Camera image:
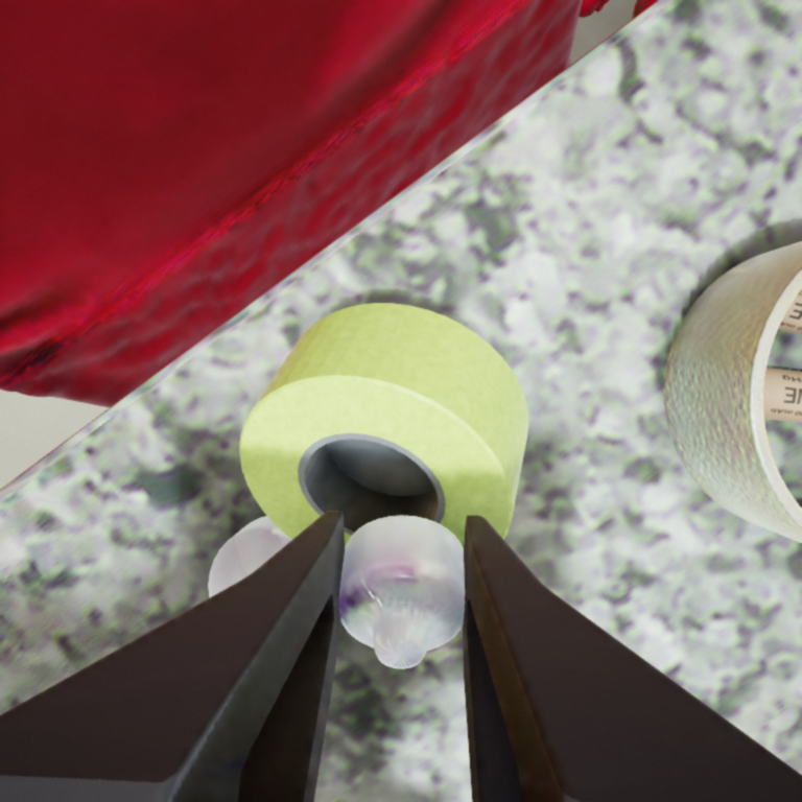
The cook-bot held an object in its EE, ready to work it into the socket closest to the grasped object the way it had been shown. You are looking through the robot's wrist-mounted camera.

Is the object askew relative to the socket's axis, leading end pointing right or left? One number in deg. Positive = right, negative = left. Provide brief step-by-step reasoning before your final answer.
Leading end at (404, 557)
20 mm back along its center line: (400, 651)
If it were straight, that would be at (373, 653)
The difference has a component of 23.8 px right
At about 6.2 px/mm, that's 23.8 / 6.2 = 3.8 mm
Its back end leans asin(3.8 / 20) = 11° that way, so its leading end points left
Final answer: -11
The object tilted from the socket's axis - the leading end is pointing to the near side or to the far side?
Far side
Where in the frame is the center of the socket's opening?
(370, 491)
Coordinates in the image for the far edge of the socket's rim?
(356, 533)
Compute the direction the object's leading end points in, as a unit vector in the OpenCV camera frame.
[0.04, -0.57, 0.82]
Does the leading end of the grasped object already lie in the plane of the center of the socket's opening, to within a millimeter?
No
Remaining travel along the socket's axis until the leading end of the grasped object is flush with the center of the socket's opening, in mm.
11.6 mm
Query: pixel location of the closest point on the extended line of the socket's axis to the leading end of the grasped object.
(352, 536)
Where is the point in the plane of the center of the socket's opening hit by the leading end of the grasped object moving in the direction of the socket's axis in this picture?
(419, 512)
